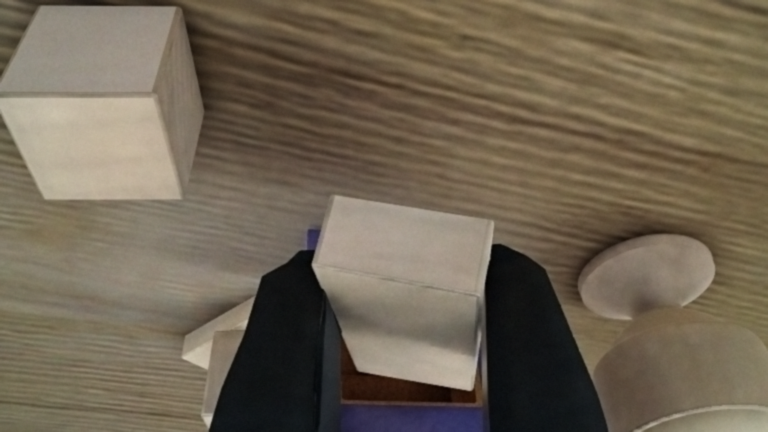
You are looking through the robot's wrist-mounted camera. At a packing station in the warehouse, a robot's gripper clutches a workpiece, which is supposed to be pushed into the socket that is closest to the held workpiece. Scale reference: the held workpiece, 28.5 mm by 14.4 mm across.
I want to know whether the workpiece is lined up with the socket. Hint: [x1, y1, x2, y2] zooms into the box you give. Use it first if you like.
[290, 52, 670, 432]
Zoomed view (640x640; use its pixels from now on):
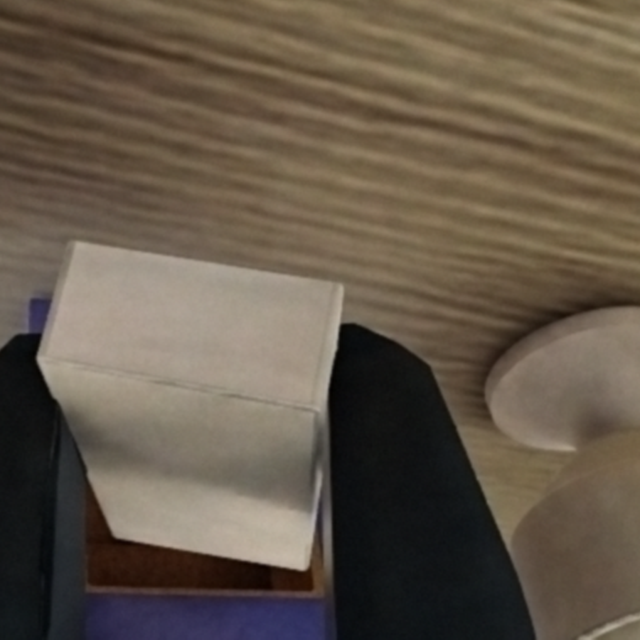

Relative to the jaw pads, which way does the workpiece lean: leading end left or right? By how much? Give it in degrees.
0°

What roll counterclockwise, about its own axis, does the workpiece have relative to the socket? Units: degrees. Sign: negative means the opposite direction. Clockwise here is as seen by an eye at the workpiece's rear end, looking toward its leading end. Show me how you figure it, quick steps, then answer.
Across its leading end, its midline runs from (120, 490) to (315, 524)
Matched to the socket, that would run from (117, 512) to (315, 501)
So it's rolled about 14° clockwise
Final answer: -14

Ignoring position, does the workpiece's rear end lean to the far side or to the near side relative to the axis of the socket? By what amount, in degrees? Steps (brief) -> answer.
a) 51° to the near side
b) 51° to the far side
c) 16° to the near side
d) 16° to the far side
Leading end at (216, 507)
50 mm back along its center line: (196, 363)
If it were straight, that would be at (292, 280)
The difference has a component of 94.7 px to the near side
At about 6.95 px/mm, that's 94.7 / 6.95 = 13.6 mm
Its rear end leans asin(13.6 / 50) = 16° that way, so its leading end points to the far side
Final answer: c

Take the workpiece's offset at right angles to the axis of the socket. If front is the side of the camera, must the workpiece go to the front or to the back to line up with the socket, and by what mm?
To the back, 1.8 mm.

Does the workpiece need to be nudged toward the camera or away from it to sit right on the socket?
Away from it

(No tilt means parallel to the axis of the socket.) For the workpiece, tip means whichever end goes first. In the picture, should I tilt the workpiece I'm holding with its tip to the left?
Yes

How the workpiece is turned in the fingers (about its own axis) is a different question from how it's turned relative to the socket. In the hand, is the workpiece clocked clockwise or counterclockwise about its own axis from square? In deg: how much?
Clockwise, 12°

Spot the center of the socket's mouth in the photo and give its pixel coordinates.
(197, 528)

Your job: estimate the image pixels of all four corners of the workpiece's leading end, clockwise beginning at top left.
(130, 444), (322, 476), (307, 574), (109, 537)

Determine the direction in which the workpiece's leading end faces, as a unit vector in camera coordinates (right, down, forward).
[0.09, 0.48, 0.87]

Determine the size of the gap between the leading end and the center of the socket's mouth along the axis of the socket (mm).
10.2 mm

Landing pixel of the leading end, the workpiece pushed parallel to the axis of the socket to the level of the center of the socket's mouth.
(204, 541)

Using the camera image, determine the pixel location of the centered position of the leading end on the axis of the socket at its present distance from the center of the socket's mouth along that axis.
(208, 493)
